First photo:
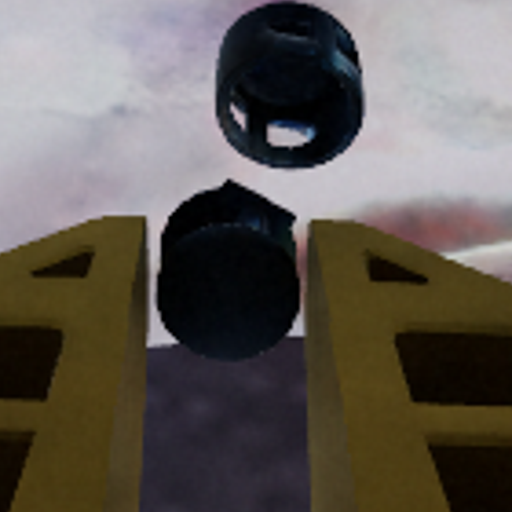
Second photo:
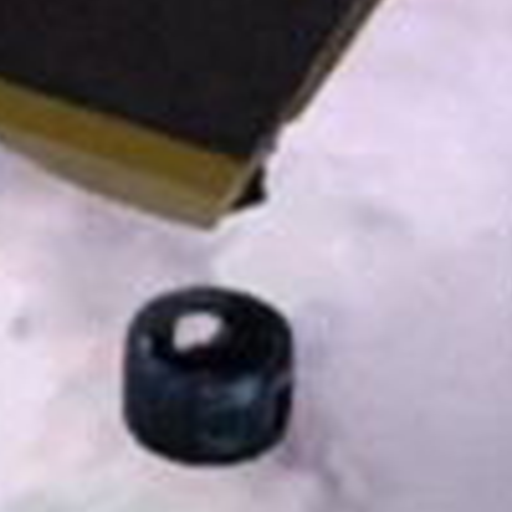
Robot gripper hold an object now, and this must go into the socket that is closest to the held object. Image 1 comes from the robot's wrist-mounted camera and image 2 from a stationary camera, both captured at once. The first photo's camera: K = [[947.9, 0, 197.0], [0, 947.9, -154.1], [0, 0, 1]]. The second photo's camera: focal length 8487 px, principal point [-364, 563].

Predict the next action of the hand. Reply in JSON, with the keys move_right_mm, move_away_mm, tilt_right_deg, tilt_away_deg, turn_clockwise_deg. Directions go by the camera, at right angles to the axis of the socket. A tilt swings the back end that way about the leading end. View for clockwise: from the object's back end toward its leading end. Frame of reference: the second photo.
{"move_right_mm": 2.3, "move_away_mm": -7.5, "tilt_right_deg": -11, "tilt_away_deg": 7, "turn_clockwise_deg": 0}
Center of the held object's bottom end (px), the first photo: [227, 248]
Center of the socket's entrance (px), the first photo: [289, 114]
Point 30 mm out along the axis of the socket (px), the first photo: [298, 363]
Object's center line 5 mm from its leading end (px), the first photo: [227, 280]
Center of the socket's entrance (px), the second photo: [210, 334]
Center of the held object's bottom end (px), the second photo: [196, 168]
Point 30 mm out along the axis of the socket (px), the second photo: [227, 79]
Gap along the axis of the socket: 14.0 mm
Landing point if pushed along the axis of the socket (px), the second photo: [189, 285]
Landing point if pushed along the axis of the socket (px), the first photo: [232, 148]
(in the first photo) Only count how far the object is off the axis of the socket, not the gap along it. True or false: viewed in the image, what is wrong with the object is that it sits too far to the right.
False
